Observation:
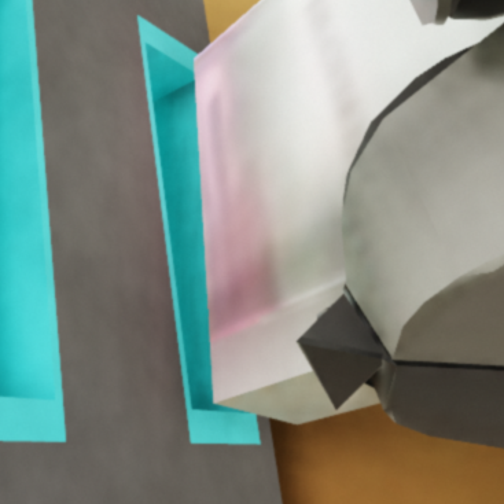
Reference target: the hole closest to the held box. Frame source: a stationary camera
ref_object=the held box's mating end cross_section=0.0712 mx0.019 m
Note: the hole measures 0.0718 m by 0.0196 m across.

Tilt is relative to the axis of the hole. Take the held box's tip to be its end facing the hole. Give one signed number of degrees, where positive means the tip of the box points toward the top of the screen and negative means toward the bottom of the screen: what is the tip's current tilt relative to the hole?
-9
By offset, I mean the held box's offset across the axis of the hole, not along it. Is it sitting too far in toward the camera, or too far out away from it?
Too far out away from it
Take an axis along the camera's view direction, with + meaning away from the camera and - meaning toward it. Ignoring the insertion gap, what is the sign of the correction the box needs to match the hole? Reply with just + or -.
-
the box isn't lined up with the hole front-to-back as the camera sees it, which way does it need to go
forward, toward the camera
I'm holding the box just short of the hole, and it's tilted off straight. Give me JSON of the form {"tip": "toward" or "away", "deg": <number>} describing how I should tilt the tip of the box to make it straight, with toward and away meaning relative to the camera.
{"tip": "toward", "deg": 10}
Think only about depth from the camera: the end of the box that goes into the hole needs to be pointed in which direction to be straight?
Toward the camera
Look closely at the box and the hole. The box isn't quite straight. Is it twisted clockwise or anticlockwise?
clockwise
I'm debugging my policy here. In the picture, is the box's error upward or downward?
Downward
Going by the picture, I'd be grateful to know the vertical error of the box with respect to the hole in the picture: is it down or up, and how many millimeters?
Down, 3 mm
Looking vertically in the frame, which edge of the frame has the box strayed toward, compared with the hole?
The bottom edge
